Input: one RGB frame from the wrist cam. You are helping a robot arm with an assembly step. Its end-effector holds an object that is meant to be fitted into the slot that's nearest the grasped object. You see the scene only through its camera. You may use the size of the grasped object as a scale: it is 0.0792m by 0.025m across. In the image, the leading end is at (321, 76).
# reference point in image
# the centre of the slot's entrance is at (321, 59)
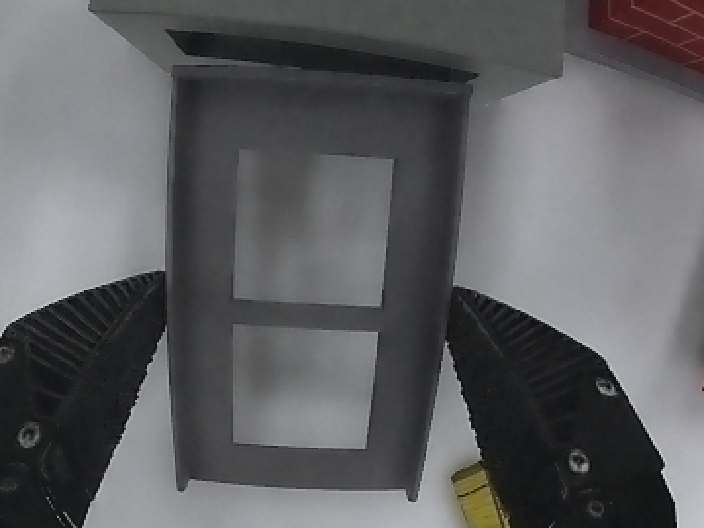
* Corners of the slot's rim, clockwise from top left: (163, 29), (481, 74), (450, 91), (186, 55)
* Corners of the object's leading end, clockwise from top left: (171, 64), (472, 84), (446, 94), (193, 77)
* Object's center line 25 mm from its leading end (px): (316, 165)
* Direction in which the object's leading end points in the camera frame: [0.06, -0.99, -0.14]
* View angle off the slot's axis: 76°
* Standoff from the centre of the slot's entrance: 3.8 mm
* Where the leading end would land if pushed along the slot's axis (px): (323, 64)
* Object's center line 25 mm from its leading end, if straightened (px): (309, 165)
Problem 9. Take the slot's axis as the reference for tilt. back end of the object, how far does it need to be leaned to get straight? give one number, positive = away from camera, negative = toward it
-4°
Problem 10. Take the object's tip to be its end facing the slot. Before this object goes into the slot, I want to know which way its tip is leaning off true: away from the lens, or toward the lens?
Toward the lens
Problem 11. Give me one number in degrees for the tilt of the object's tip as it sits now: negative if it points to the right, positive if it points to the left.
+4°
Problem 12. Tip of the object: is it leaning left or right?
Left.
